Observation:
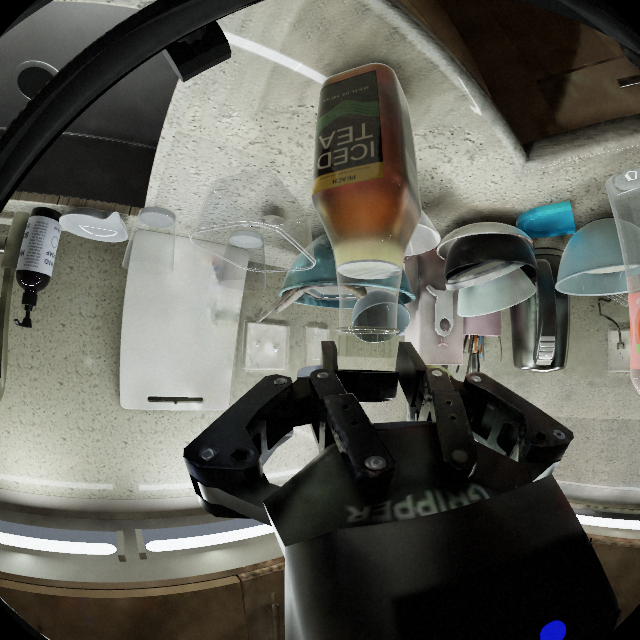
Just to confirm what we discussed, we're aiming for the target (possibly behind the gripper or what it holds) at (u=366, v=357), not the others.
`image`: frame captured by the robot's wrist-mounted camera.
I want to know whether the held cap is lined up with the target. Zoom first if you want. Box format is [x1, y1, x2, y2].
[320, 330, 420, 430]
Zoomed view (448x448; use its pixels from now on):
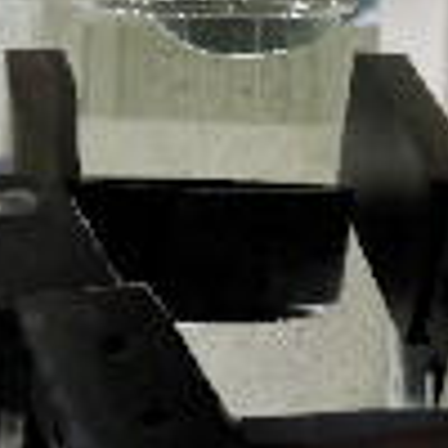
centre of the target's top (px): (207, 122)
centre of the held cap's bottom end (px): (202, 182)
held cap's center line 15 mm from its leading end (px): (196, 297)
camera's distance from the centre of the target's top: 17.4 cm
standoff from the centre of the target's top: 0.78 cm
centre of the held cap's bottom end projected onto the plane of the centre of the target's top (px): (205, 122)
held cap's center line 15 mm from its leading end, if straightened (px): (196, 297)

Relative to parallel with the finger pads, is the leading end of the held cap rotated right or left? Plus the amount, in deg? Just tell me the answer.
right, 1.2 degrees

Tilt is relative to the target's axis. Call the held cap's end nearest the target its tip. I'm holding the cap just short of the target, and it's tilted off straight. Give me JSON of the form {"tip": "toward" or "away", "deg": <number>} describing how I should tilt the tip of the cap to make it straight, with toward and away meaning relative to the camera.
{"tip": "toward", "deg": 1.6}

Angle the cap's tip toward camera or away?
toward

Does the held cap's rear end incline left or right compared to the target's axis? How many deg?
right, 0.1 degrees
